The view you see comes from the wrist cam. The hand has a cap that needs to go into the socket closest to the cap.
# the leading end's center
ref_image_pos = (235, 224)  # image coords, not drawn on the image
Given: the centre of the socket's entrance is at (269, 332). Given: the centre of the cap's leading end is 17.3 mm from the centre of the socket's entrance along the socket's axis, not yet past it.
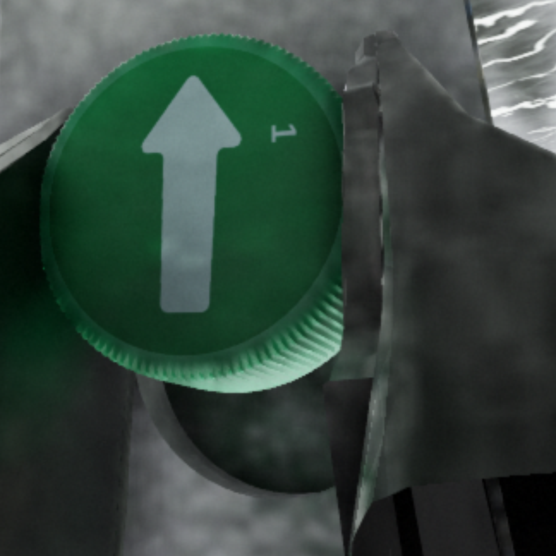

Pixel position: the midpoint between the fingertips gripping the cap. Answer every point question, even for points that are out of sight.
(210, 49)

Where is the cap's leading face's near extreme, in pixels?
(383, 287)

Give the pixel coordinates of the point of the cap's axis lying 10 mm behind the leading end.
(200, 199)

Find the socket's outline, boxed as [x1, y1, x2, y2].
[132, 185, 420, 498]

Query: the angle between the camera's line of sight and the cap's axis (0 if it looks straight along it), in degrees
21°

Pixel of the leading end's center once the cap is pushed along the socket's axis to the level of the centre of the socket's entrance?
(284, 253)

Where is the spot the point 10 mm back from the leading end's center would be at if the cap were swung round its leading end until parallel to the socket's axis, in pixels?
(199, 202)
